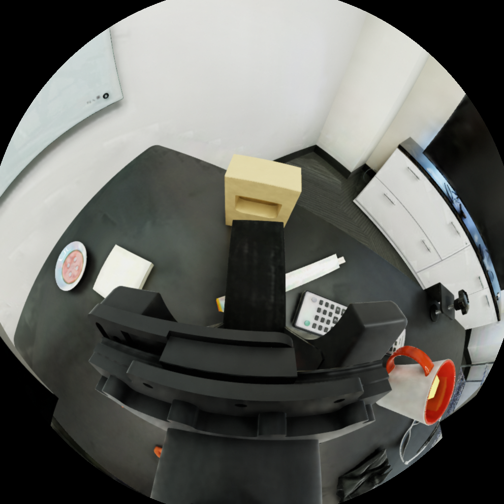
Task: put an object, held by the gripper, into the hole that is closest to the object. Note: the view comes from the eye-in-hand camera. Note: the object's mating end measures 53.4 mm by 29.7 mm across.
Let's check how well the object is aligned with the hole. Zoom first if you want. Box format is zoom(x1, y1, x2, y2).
zoom(150, 120, 380, 350)
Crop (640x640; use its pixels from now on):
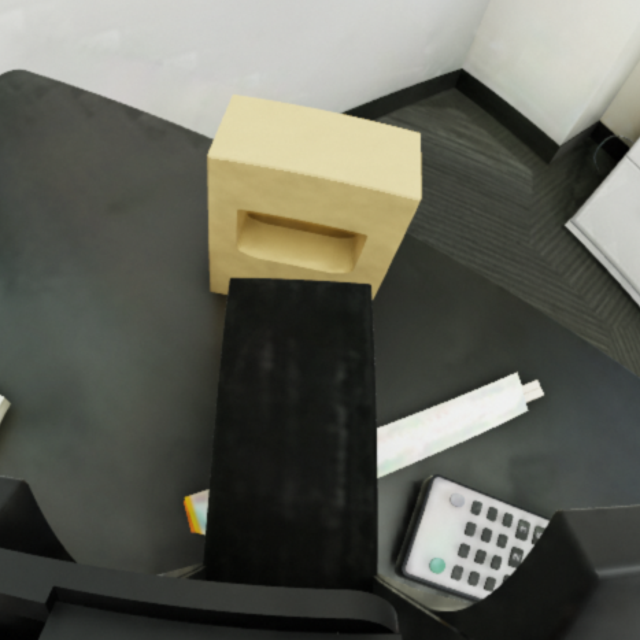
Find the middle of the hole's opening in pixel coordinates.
[297, 244]
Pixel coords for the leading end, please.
[299, 299]
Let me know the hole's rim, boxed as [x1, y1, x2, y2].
[235, 208, 368, 277]
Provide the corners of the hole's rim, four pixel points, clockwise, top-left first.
[237, 208], [368, 234], [351, 277], [235, 254]
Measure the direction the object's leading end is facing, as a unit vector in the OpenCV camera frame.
[0.05, -0.90, 0.43]
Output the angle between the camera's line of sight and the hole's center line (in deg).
51°
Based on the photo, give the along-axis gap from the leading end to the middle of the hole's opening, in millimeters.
33.7 mm
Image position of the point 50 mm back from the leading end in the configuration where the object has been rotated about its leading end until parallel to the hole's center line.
[278, 417]
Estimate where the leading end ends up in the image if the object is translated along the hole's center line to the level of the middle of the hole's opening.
[311, 235]
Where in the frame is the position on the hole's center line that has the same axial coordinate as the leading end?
[285, 307]
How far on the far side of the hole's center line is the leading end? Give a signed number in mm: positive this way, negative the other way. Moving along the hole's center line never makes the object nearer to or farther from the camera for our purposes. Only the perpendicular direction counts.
-7.7
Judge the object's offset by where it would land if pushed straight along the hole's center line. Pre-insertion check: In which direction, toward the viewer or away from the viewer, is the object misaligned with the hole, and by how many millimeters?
Toward the viewer, 7.7 mm
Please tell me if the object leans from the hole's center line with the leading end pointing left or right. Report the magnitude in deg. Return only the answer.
Left, 7°
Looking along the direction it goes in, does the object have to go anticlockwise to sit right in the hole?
No
